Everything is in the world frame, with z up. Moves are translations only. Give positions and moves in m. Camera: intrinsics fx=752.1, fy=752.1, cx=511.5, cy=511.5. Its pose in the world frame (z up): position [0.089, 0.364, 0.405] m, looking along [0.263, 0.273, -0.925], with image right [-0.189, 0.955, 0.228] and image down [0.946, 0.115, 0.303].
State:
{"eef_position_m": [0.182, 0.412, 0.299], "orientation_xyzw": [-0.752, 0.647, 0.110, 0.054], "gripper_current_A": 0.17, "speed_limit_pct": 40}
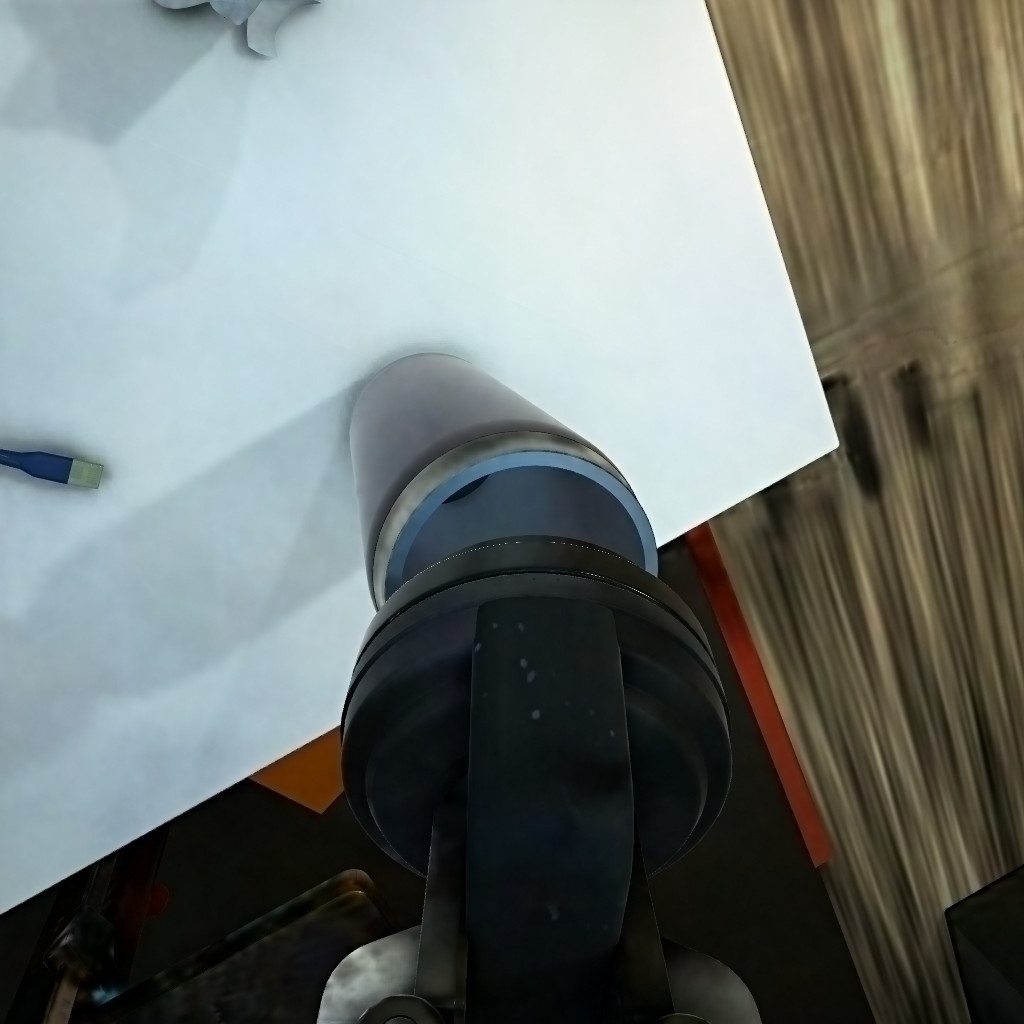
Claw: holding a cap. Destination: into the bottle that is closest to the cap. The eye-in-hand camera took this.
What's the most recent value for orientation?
[-0.752, 0.647, 0.110, 0.054]

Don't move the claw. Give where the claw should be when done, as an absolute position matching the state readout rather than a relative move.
[0.182, 0.412, 0.299]
